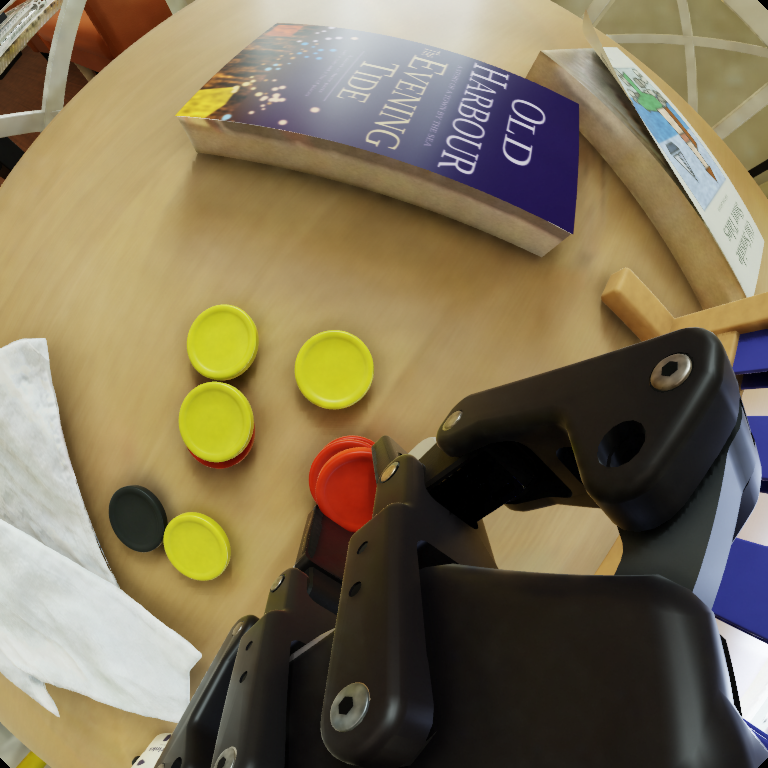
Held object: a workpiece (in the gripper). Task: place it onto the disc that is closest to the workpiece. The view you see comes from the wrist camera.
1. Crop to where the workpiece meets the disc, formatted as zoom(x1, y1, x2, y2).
zoom(270, 410, 440, 580)
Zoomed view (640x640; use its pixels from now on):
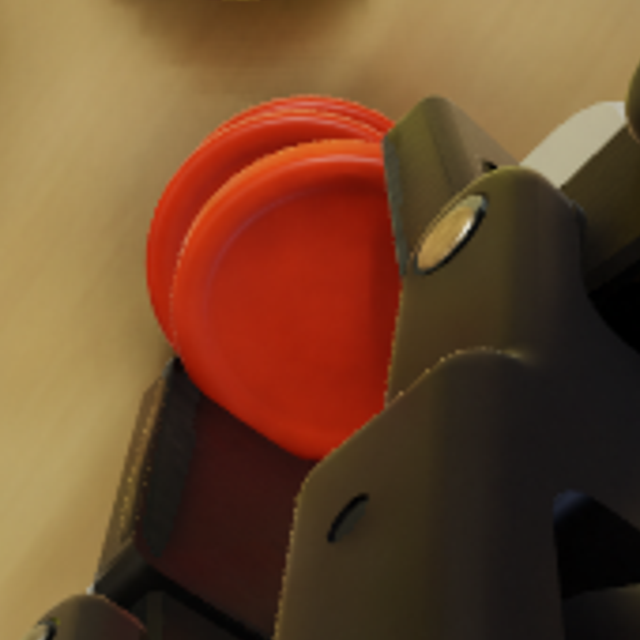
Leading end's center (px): [342, 295]
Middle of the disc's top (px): [300, 269]
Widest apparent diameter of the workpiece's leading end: 333 px
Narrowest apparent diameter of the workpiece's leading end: 301 px
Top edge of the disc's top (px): [299, 112]
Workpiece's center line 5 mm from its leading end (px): [343, 316]
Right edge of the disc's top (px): [458, 267]
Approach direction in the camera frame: [-0.09, 0.06, 0.99]
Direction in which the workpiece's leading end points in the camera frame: [-0.08, -0.12, 0.99]
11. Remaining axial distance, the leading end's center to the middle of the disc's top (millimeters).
Hard to tell when looking along the axis: probably 0 to 12 mm. A side view would help.
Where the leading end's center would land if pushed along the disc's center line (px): [339, 276]
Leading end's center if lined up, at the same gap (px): [300, 287]
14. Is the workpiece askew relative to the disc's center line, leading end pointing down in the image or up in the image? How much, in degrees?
Up, 11 degrees
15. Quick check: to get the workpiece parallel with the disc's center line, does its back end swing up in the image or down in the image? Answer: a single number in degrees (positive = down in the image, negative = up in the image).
-11
